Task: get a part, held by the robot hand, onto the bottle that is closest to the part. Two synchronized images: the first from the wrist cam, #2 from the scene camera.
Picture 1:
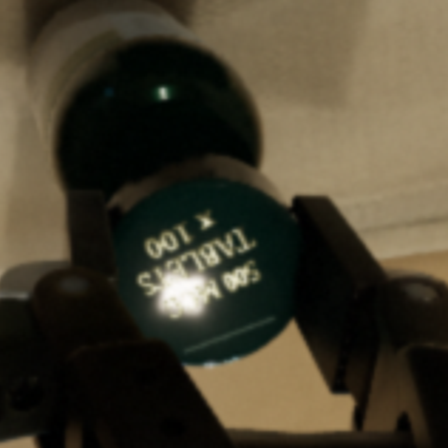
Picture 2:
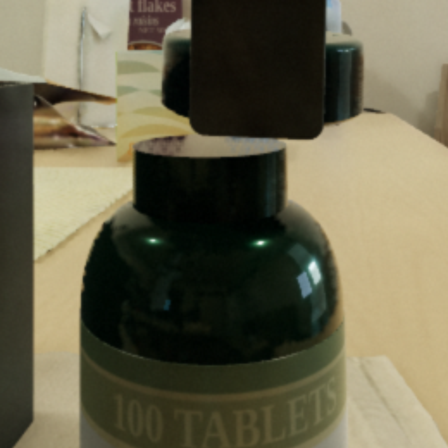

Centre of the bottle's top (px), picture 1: (183, 185)
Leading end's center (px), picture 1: (194, 246)
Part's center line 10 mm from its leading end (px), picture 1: (201, 270)
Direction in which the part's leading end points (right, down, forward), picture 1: [0.00, -0.40, 0.91]
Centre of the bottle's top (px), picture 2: (209, 144)
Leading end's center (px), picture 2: (260, 104)
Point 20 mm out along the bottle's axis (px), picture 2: (207, 43)
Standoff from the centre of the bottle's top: 7.6 mm
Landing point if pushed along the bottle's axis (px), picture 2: (261, 143)
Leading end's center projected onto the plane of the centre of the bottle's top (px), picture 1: (185, 231)
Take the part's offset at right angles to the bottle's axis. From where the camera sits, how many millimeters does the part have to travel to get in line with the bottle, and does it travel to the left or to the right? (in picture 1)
1.0 mm, to the left
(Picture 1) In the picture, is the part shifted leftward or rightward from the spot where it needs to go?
It's shifted rightward.
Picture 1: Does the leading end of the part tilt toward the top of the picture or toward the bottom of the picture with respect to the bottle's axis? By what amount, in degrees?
2.0° up
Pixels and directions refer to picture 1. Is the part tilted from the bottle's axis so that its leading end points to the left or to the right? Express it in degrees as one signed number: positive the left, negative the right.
-6.8
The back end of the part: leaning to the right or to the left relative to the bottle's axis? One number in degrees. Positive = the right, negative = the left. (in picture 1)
-6.8
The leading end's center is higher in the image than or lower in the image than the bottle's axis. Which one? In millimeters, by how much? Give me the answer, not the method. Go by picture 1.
10.4 mm lower
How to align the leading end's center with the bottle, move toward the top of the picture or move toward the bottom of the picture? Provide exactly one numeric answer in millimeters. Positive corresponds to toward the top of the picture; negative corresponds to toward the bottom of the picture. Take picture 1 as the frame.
10.4
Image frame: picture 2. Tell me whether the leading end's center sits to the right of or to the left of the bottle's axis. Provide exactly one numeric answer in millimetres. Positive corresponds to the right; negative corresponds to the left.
10.3
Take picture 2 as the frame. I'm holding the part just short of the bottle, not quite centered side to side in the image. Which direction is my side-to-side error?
Rightward.
